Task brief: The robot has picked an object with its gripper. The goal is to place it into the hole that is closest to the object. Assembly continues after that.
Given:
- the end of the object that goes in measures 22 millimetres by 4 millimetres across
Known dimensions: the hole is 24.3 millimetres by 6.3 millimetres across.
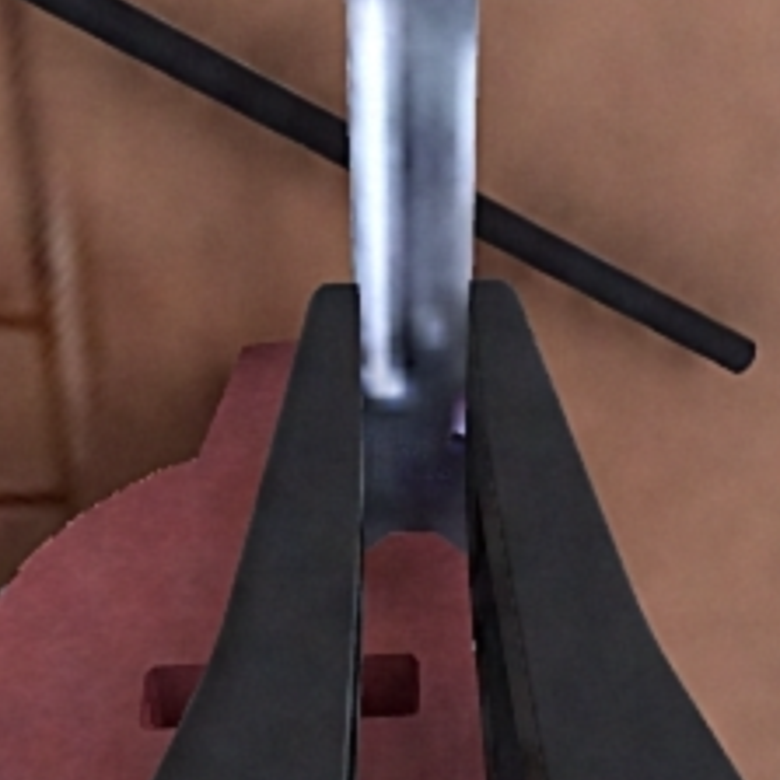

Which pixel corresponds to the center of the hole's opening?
(281,690)
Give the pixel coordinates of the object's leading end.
(413,636)
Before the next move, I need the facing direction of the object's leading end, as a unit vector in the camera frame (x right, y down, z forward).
[-0.02, 0.86, 0.52]
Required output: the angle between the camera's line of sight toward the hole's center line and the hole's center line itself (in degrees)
35
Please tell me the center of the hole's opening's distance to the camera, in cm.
15.8 cm
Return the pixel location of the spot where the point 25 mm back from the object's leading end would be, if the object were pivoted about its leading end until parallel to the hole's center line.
(409,439)
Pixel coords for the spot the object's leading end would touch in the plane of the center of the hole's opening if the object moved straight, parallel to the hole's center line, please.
(414,662)
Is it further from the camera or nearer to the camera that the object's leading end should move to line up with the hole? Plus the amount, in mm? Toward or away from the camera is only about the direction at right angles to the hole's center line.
1.6 mm nearer
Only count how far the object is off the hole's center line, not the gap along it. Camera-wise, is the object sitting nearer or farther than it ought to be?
farther
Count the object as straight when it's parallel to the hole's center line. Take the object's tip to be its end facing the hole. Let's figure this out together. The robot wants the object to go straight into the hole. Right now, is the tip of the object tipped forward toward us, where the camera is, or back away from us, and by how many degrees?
Forward toward us, 3 degrees.
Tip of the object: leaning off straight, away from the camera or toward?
Toward
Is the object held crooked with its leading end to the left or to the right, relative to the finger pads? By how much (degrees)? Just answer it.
0°
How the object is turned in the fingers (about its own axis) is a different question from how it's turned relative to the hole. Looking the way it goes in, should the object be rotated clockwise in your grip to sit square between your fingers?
No
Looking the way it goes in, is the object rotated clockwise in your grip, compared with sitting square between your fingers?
Yes
